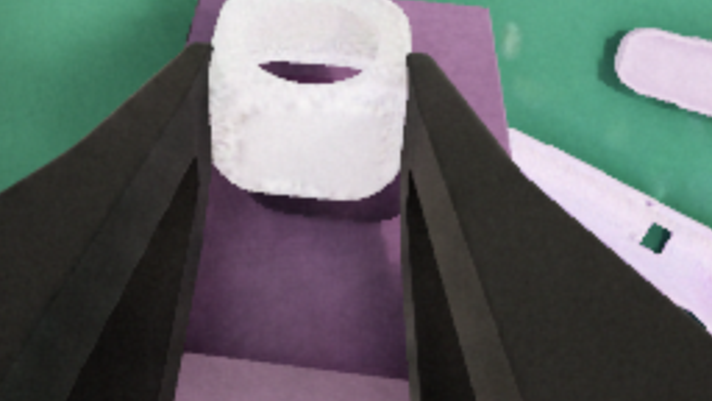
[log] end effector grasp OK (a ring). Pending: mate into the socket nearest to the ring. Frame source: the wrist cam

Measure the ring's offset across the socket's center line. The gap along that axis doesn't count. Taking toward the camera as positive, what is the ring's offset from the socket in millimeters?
9.7 mm

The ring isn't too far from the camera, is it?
No, it isn't.

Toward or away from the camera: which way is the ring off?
Toward the camera

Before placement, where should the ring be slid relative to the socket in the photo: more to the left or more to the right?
It should be slid more to the right.

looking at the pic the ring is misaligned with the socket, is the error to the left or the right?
to the left

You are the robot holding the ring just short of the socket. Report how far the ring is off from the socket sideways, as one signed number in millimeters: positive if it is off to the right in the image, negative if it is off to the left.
-3.5 mm
